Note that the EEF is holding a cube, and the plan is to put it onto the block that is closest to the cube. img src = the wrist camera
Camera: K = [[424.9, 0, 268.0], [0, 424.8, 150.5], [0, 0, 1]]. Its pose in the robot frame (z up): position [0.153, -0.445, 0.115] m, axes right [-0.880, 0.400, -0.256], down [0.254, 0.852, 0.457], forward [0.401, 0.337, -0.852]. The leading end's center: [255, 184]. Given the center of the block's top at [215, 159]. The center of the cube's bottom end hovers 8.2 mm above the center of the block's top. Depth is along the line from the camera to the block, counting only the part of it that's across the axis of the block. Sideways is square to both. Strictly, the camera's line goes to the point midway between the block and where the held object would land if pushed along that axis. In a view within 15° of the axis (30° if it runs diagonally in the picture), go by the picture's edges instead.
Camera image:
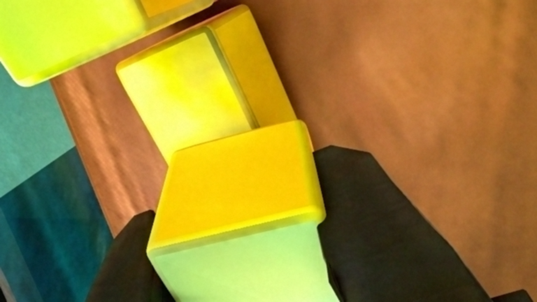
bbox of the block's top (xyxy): [108, 21, 312, 261]
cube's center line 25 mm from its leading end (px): [256, 272]
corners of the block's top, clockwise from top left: [108, 66], [207, 21], [312, 245], [220, 261]
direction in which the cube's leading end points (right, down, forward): [-0.03, -0.56, 0.83]
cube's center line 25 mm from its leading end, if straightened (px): [215, 259]
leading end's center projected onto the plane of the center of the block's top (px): [265, 167]
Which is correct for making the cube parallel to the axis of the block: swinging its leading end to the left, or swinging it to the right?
right
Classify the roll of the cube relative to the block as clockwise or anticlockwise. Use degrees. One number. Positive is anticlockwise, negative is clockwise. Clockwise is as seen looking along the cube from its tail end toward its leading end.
-9
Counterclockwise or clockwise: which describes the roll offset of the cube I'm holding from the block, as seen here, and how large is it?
Clockwise, 9°.
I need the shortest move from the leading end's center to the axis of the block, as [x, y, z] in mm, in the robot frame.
[11.7, -5.5, 0.0]
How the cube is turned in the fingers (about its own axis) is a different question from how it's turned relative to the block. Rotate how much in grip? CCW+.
+8°
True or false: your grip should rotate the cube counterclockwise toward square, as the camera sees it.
True
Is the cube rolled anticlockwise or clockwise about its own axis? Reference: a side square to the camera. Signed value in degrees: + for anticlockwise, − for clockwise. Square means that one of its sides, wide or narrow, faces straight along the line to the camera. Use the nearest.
16
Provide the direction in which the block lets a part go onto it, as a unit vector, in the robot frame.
[0.00, 0.00, -1.00]
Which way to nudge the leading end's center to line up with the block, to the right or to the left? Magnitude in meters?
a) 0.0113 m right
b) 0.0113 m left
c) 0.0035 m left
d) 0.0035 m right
b
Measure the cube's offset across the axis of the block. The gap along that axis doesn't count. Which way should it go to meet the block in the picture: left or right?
Left
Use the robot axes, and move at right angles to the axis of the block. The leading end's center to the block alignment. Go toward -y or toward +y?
-y
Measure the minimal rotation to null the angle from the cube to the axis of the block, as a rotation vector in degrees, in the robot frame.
[12, 13, 0]
